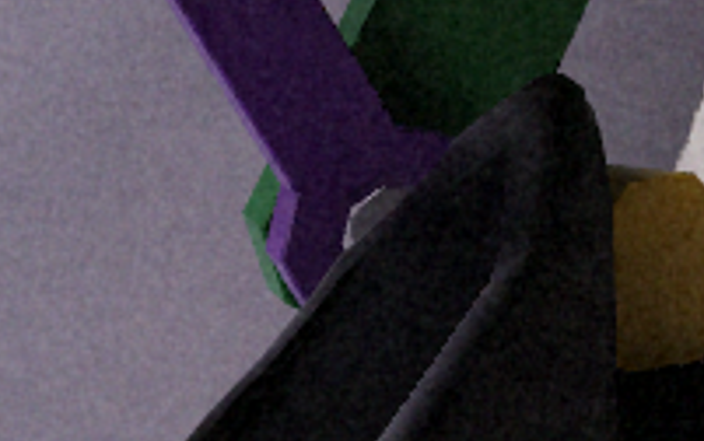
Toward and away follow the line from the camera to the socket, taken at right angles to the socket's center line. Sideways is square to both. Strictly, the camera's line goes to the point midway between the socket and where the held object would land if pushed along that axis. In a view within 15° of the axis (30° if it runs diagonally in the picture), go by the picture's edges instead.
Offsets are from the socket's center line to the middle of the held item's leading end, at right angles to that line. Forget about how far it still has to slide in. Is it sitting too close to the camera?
Yes
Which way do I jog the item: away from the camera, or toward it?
away
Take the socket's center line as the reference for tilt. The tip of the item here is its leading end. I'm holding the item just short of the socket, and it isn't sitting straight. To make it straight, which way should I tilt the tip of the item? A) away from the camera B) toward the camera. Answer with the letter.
A
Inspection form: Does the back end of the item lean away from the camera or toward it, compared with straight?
The back end leans 9.8° away from the camera.
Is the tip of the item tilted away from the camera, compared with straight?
No
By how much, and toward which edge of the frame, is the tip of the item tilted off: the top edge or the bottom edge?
10.6° toward the bottom edge
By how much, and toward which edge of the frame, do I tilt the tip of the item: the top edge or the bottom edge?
10.6° toward the top edge
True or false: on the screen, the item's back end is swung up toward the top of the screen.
True
